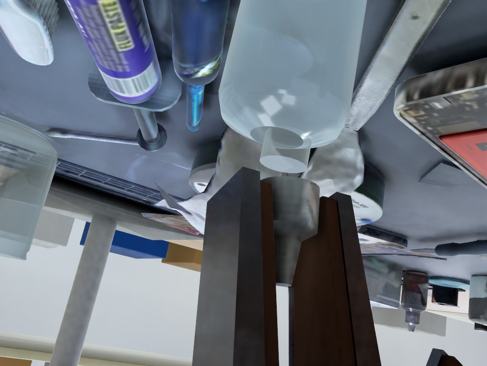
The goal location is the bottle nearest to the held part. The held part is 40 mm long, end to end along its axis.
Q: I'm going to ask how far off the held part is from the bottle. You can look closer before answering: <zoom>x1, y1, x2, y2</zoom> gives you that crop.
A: <zoom>140, 60, 420, 340</zoom>
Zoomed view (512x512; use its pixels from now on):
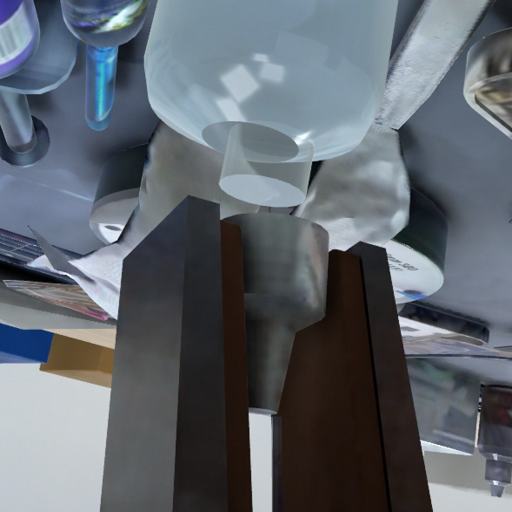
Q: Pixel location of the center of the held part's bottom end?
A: [271, 233]
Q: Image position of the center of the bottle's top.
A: [262, 191]
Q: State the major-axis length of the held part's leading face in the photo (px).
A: 114
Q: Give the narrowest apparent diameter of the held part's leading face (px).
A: 39
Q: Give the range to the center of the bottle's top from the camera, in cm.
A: 9.4 cm
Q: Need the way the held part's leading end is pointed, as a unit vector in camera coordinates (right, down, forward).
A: [0.11, -0.93, 0.35]
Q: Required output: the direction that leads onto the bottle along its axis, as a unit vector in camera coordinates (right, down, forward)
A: [0.19, -0.94, 0.28]
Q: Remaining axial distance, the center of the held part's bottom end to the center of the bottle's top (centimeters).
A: 0.3 cm
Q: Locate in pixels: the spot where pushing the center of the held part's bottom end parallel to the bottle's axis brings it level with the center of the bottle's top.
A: [276, 205]
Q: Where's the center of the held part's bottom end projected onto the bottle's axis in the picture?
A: [256, 221]
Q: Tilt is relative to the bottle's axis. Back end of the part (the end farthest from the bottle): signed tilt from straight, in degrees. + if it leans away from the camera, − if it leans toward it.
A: -4°
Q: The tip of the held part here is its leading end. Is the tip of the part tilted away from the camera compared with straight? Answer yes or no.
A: yes
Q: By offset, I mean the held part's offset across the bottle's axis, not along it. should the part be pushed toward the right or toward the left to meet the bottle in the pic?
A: toward the left
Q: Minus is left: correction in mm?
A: -2 mm
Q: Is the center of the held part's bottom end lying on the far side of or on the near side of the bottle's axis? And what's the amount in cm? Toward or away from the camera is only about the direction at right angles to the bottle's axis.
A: 0.4 cm to the far side
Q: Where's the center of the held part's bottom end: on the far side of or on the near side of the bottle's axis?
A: Far side
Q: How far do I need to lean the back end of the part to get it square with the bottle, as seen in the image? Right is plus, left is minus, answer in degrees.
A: -5°
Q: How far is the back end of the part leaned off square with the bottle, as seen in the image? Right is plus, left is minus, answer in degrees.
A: 5°
